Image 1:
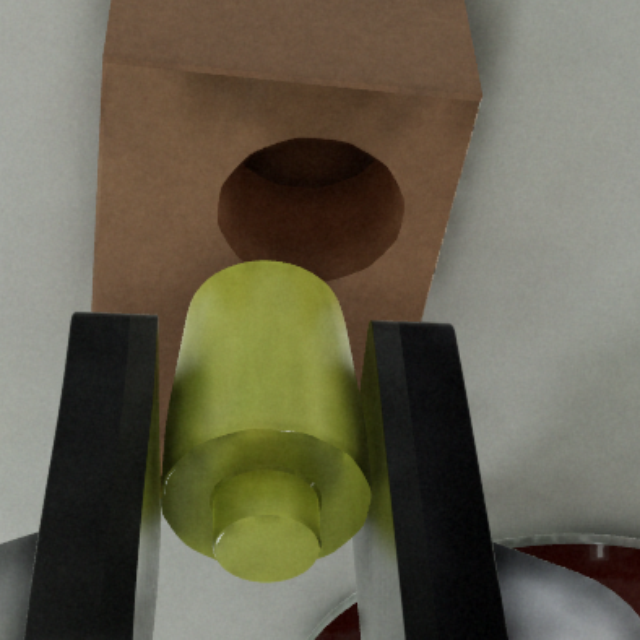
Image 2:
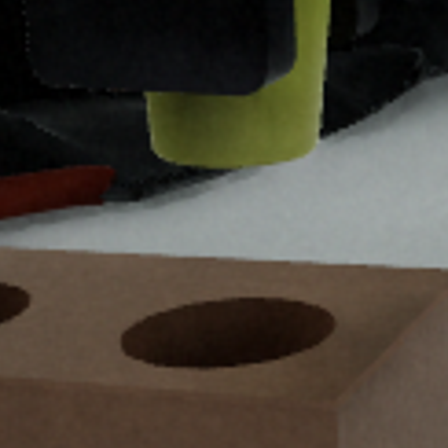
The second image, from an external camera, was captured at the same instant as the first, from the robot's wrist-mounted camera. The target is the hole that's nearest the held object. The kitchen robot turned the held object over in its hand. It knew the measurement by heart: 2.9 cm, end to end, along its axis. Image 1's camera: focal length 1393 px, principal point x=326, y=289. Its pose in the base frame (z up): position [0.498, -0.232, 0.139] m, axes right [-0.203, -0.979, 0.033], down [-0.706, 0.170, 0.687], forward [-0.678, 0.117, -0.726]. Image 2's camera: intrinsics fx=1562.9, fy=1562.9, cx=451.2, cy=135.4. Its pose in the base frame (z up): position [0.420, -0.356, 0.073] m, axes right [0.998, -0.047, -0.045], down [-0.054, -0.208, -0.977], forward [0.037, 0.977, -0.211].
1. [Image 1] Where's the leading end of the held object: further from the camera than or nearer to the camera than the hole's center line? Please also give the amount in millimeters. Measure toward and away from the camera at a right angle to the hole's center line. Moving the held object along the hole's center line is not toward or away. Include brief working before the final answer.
Image 1: leading end at x=264, y=319, hole at x=310, y=213
Image 2: leading end at x=235, y=149, hole at x=228, y=330
Let g be the gap along the axis, d the offset away from image 1's camera, and s the offset to the right in image 1
s ≈ -4.9 mm
In image 1 it looks 10.2 mm out along the axis: 0.65 g + 0.76 d + 0.02 s = 10.2
In image 2 it looks 17.0 mm out along the axis: 0.95 g + 0.1 d - 0.3 s = 17.0
Solving: g = 16.4 mm, d = -0.5 mm
So: nearer, 0.5 mm

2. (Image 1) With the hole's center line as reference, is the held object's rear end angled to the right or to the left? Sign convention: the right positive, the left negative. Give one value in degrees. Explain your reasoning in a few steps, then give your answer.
Leading end at x=264, y=319
20 mm back along its center line: x=265, y=469
If it were straight, that would be at x=264, y=479
The difference has a component of 1.5 px to the right
At about 11.44 px/mm, that's 1.5 / 11.44 = 0.1 mm
Its rear end leans asin(0.1 / 20) = 0° that way
So: 0

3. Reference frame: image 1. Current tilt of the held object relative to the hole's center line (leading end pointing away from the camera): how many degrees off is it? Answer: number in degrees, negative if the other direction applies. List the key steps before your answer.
Leading end at x=264, y=319
20 mm back along its center line: x=265, y=469
If it were straight, that would be at x=264, y=479
The difference has a component of 8.9 px nearer to the camera
At about 7.26 px/mm, that's 8.9 / 7.26 = 1.2 mm
Its rear end leans asin(1.2 / 20) = 3° that way, so its leading end points further from the camera
So: +3

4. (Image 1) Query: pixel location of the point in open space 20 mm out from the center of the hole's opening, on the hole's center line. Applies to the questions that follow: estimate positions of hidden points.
x=315, y=347

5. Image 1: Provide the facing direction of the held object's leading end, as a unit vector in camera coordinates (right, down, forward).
[-0.04, -0.64, 0.77]

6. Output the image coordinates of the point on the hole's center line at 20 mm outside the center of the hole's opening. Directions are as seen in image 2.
x=212, y=123

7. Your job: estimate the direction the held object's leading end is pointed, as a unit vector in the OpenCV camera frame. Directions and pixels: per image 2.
[-0.01, 0.97, 0.23]

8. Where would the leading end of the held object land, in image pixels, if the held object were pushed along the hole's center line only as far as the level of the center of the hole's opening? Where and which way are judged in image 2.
x=247, y=313

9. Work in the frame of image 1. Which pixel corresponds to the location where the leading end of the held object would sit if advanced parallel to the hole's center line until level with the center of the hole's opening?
x=264, y=211

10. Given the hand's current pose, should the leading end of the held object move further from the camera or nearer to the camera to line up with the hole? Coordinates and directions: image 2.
nearer
